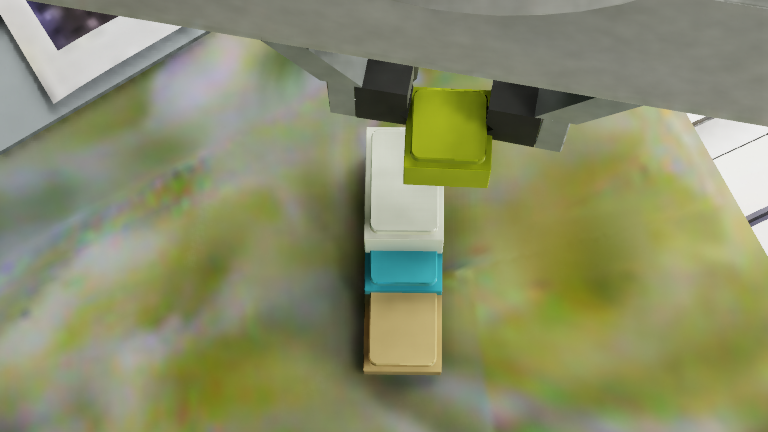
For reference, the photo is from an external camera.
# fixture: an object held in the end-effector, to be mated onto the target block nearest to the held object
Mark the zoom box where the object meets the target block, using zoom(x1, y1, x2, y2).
zoom(320, 80, 540, 300)
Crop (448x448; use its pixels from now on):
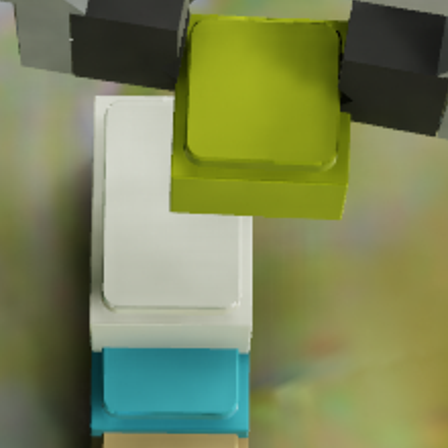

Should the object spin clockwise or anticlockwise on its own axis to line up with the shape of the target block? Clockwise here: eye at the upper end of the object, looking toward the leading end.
anticlockwise

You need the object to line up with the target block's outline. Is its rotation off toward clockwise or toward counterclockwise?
It's off toward clockwise.

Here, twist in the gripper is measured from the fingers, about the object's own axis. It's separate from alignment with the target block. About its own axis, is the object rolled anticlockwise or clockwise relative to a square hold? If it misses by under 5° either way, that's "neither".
anticlockwise

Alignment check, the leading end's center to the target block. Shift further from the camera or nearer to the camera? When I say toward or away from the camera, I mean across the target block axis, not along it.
nearer

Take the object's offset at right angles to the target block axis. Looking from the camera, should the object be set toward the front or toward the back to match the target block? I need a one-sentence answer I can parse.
It should be set toward the front.

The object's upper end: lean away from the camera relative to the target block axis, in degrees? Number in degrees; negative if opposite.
0.4
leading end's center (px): x=258, y=136
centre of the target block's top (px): x=172, y=202
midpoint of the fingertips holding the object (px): x=268, y=37
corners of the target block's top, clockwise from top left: x=103, y=98, x=243, y=99, x=242, y=310, x=99, y=308
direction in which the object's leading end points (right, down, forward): [0.00, 0.31, 0.95]
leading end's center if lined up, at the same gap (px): x=172, y=144
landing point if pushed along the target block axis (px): x=253, y=195
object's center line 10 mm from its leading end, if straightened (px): x=262, y=97
